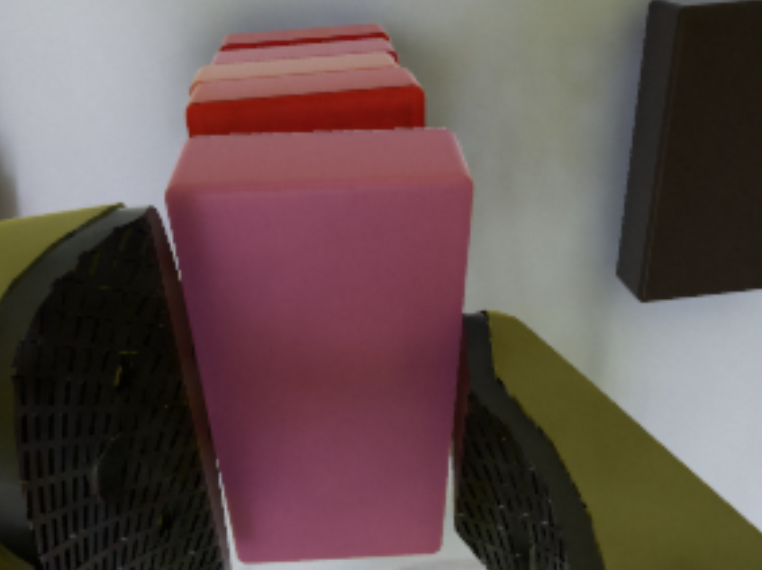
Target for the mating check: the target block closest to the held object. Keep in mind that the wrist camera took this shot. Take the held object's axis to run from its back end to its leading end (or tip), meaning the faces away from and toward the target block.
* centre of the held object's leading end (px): (330, 343)
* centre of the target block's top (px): (325, 309)
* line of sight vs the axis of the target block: 30°
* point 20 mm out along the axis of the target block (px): (335, 396)
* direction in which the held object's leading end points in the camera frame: [-0.05, -0.59, 0.81]
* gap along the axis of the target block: 8 mm
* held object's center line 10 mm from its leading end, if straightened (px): (336, 389)
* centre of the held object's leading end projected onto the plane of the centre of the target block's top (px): (327, 313)
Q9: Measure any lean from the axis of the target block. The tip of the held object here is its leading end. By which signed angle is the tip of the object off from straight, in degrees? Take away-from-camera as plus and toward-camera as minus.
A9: -7°
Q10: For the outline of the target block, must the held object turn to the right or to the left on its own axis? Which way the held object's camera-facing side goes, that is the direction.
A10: left
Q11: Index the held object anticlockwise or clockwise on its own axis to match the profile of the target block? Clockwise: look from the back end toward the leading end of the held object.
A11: anticlockwise
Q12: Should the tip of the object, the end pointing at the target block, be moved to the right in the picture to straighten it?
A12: No
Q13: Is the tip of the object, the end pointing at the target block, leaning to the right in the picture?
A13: Yes
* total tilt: 8°
